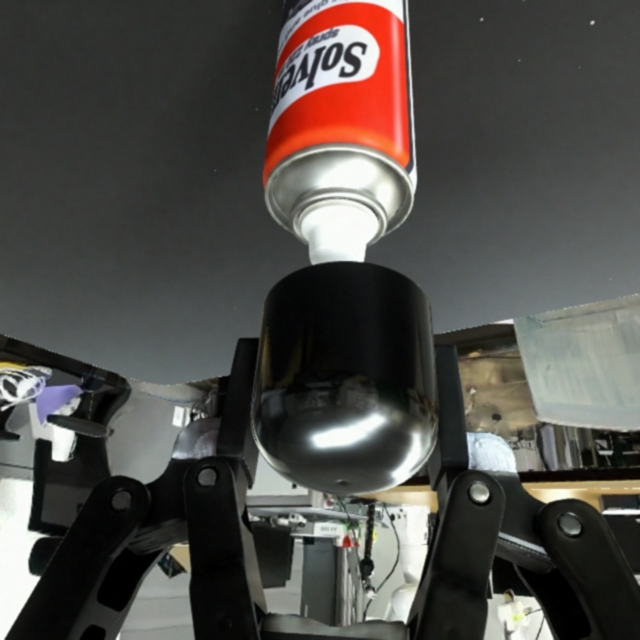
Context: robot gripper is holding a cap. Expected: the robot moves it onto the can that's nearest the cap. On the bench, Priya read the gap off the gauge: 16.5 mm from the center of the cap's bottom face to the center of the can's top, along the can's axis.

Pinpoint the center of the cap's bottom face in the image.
(346, 318)
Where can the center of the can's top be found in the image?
(336, 261)
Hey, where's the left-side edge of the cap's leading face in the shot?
(263, 316)
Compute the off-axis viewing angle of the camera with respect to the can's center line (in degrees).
58°
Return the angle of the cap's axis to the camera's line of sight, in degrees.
53°
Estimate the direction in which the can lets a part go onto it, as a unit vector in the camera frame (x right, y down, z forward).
[0.05, -0.90, 0.43]
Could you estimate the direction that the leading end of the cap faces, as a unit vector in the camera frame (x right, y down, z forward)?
[0.05, -0.80, 0.60]
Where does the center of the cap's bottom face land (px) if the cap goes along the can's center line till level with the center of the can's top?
(347, 273)
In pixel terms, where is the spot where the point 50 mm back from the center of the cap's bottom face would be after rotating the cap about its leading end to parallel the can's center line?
(342, 482)
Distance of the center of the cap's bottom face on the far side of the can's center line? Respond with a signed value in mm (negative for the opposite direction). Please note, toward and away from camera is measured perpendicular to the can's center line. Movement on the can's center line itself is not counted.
7.4
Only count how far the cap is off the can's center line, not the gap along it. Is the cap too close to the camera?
No.
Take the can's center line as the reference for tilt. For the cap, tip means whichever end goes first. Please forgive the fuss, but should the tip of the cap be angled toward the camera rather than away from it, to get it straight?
Yes
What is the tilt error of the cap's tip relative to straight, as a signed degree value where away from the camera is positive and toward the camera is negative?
+12°
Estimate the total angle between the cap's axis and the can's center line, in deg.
12°
